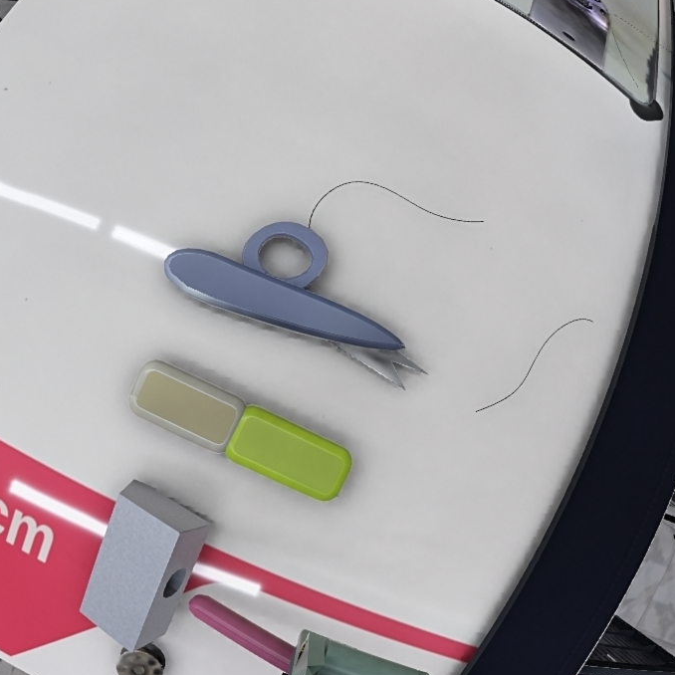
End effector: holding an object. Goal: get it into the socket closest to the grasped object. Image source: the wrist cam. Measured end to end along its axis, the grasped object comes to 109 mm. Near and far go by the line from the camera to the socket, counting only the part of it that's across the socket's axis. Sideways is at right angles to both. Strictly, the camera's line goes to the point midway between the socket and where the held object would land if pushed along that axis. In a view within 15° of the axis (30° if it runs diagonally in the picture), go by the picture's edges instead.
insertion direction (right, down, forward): [-0.84, -0.40, 0.36]
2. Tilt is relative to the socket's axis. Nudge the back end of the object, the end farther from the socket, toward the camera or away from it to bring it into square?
Away from it
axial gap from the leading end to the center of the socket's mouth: 13.4 mm
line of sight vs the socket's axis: 69 deg
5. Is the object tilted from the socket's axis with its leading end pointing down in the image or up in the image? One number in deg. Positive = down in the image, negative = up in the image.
0
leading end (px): (192, 599)
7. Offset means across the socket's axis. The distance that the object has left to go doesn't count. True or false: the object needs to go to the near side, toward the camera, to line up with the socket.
False
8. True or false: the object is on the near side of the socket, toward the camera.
True
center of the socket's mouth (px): (174, 583)
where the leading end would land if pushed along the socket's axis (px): (167, 582)
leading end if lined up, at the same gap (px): (199, 599)
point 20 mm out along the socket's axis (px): (211, 607)
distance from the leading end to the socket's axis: 7.8 mm
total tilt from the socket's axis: 7 deg
